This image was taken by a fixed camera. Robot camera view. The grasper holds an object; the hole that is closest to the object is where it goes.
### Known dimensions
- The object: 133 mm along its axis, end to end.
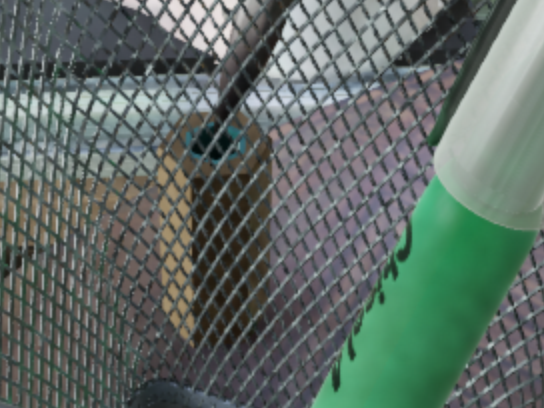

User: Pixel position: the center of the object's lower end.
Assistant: [216, 136]

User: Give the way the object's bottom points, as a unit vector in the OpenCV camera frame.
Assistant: [-0.35, 0.83, 0.44]

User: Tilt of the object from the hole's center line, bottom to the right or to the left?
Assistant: Left

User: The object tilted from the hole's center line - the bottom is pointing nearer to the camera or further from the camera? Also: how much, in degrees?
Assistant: 7.4° nearer

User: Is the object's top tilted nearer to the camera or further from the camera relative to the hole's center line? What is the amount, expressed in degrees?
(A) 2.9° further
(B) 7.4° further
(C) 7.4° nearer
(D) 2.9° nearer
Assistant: B

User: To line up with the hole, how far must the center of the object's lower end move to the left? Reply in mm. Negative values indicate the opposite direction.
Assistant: 0.3

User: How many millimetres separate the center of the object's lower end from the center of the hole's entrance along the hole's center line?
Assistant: 1.7 mm

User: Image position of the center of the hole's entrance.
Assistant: [215, 142]

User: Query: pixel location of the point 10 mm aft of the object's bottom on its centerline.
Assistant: [234, 89]

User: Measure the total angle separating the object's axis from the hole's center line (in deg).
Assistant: 19.1
